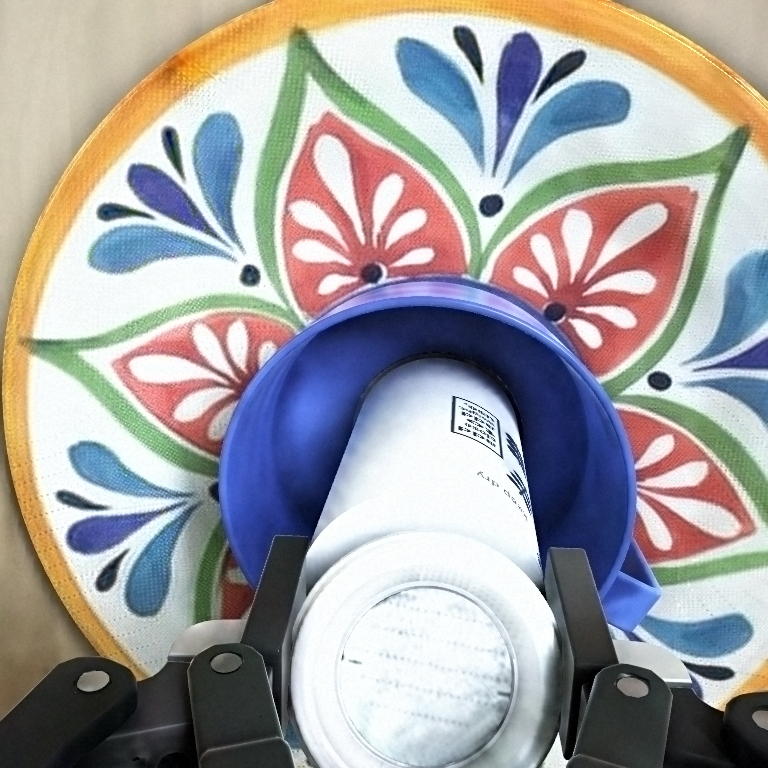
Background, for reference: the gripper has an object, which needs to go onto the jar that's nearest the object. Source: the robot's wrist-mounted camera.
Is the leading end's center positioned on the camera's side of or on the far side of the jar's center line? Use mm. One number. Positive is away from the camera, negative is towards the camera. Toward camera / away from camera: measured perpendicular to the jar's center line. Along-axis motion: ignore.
3.1
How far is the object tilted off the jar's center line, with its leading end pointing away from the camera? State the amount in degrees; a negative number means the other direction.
22
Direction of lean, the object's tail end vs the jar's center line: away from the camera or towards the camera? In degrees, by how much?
Towards, 22°
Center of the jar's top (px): (420, 609)
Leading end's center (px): (425, 673)
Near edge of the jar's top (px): (429, 490)
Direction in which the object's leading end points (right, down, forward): [0.00, 0.10, 1.00]
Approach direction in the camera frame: [0.08, -0.27, 0.96]
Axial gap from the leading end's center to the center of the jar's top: 16.6 mm
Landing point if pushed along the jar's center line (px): (428, 624)
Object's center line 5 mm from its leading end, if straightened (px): (424, 690)
